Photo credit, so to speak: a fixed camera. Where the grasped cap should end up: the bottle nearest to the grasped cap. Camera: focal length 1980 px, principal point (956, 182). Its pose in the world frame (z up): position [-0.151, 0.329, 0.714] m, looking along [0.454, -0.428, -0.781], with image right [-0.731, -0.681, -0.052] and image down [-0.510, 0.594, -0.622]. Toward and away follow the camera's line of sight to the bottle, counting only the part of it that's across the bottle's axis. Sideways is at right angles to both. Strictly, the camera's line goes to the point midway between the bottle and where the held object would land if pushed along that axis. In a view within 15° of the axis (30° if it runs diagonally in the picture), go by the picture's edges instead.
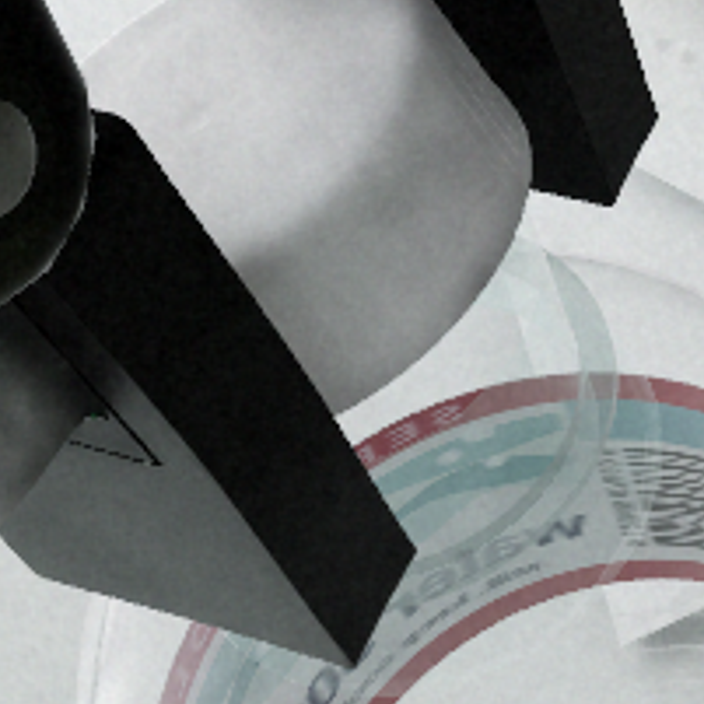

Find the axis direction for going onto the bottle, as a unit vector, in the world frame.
[0.00, 0.00, -1.00]
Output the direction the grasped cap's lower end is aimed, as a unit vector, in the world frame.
[-0.25, -0.14, -0.96]
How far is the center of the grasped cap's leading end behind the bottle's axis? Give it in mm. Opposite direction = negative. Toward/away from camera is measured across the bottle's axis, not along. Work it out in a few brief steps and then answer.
Lower end at (311, 248), bottle at (389, 397)
Gap along the axis ≈ 15.5 mm
Pushed straight on, it lands at (387, 395)
Its miss has a component of 2.4 px away from the viewer
Scale that way ≈ 12.74 px/mm
Offset = 2.4 / 12.74 = 0.2 mm
So: 0.2
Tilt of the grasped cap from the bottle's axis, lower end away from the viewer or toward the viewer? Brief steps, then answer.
If it were straight, the grasped cap would be seen about 42° from end-on
It's seen about 55° from end-on
Its top leans 55 - 42 = 13° away from the viewer, so its lower end points toward the viewer
So: Toward
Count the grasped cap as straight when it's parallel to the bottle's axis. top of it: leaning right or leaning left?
left
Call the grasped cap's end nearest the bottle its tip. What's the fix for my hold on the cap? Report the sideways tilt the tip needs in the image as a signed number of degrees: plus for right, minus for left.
-11°
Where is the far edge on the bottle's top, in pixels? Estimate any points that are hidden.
(311, 245)
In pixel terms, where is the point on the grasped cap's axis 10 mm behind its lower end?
(207, 130)
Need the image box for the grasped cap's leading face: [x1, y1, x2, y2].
[94, 71, 530, 454]
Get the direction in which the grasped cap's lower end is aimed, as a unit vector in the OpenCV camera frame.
[0.33, 0.64, 0.69]
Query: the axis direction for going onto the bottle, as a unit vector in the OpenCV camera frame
[0.05, 0.62, 0.78]
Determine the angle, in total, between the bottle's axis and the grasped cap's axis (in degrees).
17 degrees
